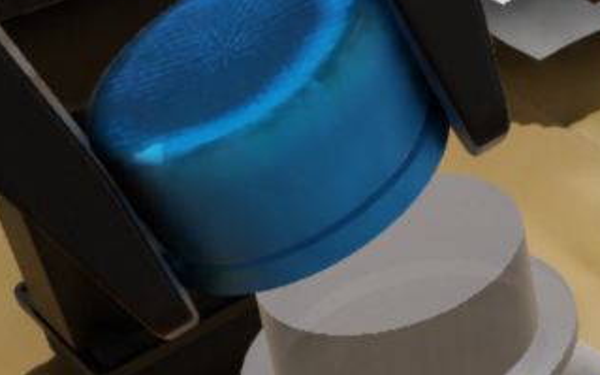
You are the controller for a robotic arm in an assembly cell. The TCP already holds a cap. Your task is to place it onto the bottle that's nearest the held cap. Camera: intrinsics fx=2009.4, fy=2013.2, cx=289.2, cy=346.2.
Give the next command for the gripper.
Tilt the cap's rear end 12° right and 3° to the far side, pivoting on its leading end. Shift the cap 6.1 mm right and 10.3 mm to the near side. Then slide it straight on.
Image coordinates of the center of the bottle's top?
(386, 249)
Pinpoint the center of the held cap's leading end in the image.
(299, 178)
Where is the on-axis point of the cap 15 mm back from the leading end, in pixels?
(228, 61)
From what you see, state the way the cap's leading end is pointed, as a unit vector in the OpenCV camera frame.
[0.45, 0.68, 0.58]
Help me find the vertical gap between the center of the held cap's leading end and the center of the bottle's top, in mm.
4.1 mm
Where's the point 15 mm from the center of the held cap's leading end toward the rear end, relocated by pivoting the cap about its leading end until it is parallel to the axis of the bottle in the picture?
(258, 45)
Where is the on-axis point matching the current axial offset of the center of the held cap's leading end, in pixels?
(376, 213)
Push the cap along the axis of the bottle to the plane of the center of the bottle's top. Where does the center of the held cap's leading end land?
(310, 213)
